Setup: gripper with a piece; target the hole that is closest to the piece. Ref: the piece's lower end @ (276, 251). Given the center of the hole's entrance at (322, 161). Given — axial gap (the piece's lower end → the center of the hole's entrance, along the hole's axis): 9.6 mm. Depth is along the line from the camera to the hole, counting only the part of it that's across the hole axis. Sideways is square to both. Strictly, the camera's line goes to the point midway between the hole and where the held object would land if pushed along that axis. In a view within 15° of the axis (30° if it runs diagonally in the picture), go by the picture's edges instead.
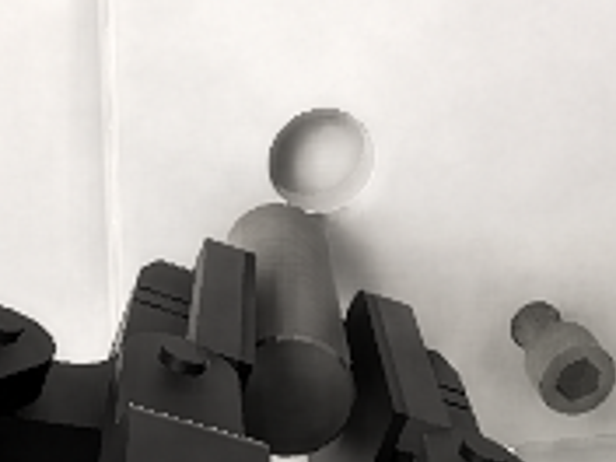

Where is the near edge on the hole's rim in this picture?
(299, 115)

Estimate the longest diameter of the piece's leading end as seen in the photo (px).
104

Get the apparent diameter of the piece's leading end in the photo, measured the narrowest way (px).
97

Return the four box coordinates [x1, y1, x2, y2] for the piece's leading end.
[224, 201, 328, 300]

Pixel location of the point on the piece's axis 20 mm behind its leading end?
(280, 302)

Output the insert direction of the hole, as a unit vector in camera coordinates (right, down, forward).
[-0.19, -0.30, 0.94]

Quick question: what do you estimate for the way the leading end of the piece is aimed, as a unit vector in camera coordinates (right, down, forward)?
[-0.04, -0.25, 0.97]

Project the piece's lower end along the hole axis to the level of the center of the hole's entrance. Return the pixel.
(266, 227)

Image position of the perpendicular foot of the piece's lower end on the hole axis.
(334, 182)

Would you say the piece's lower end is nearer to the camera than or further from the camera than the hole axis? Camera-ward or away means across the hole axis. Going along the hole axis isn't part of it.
Further

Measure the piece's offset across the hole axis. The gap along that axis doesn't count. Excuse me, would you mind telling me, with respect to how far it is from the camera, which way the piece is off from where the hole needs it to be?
Too far from the camera

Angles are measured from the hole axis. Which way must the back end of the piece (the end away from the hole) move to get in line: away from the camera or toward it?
Away from the camera

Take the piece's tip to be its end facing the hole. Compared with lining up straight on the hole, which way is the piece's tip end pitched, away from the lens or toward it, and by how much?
Away from the lens, 6°

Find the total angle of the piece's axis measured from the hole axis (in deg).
9
